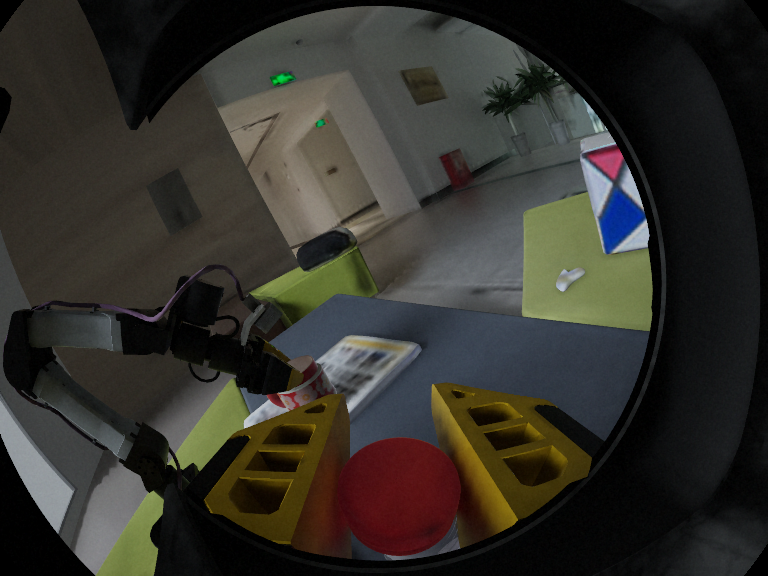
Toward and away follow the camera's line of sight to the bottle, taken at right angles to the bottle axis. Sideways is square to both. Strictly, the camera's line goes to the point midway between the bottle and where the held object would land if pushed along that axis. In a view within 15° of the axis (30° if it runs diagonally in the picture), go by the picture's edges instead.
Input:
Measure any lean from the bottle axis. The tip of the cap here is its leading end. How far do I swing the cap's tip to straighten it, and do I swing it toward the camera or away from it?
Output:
18°, toward the camera
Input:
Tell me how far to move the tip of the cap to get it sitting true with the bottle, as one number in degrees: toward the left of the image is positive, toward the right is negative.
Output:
-15°
